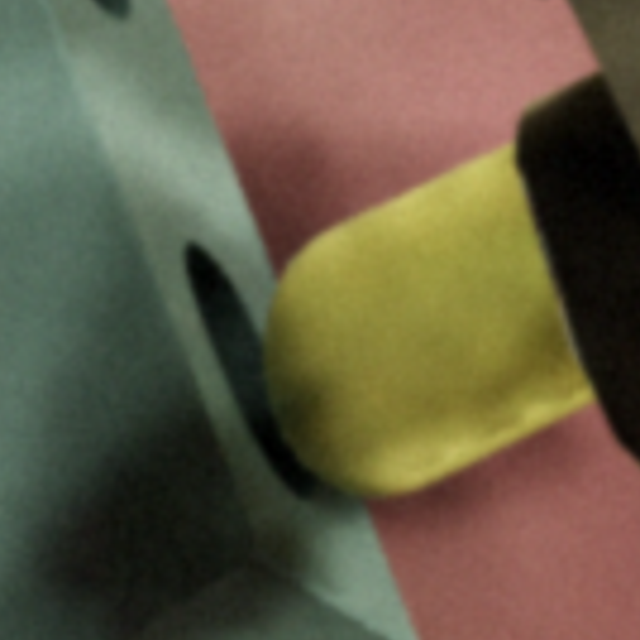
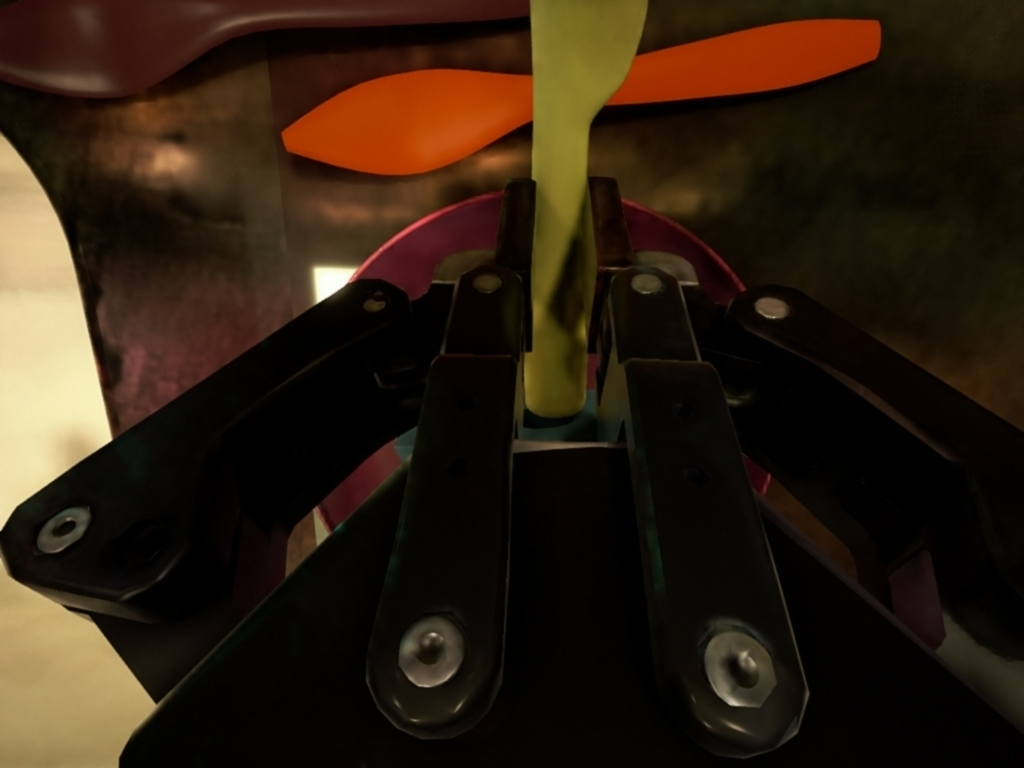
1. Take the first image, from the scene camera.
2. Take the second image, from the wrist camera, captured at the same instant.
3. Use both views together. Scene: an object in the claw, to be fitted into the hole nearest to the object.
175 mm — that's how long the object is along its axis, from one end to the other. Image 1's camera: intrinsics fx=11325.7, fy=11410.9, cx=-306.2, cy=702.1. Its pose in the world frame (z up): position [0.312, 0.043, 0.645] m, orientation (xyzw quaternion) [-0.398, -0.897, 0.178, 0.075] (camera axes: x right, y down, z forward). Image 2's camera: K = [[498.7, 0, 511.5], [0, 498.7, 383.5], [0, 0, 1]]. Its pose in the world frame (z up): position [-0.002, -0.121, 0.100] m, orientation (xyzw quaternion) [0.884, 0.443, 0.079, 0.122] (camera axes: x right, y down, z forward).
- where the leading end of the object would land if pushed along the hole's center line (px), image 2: (554, 416)
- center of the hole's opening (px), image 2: (544, 417)
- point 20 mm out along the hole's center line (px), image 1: (486, 217)
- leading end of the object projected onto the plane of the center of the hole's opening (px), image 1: (265, 412)
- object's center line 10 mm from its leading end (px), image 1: (400, 346)
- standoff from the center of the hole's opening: 0.7 mm
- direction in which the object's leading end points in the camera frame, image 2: [0.05, 0.70, 0.72]
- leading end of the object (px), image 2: (554, 415)
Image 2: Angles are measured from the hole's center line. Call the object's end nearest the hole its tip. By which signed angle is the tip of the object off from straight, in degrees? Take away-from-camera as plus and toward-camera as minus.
-2°
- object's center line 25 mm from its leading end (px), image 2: (555, 362)
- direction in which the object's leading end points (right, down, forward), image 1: [-0.84, 0.40, 0.37]
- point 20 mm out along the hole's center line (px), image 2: (538, 378)
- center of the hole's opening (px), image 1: (248, 370)
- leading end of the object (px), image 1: (273, 407)
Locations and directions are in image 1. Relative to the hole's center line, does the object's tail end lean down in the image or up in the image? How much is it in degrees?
7° down
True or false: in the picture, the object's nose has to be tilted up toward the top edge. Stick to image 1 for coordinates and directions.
False
